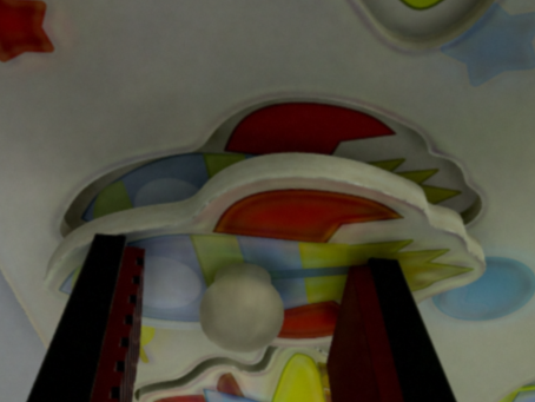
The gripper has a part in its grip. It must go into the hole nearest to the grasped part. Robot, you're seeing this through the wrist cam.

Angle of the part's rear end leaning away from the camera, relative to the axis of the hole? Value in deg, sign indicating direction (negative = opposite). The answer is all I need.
6

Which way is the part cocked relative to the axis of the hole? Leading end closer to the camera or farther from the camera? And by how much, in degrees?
Closer, 6°

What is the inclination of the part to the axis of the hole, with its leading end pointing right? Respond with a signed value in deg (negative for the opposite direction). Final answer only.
0

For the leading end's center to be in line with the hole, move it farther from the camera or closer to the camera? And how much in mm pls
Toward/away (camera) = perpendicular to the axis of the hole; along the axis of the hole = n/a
Closer, 1 mm

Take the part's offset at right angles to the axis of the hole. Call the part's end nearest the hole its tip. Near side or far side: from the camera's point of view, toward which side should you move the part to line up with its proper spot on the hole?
Near side
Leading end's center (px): (262, 253)
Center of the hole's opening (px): (269, 215)
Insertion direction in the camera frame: [0.02, -0.68, 0.74]
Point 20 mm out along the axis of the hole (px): (268, 309)
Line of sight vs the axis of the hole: 45°
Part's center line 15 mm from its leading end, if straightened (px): (261, 328)
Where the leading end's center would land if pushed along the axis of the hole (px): (263, 217)
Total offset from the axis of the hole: 1 mm
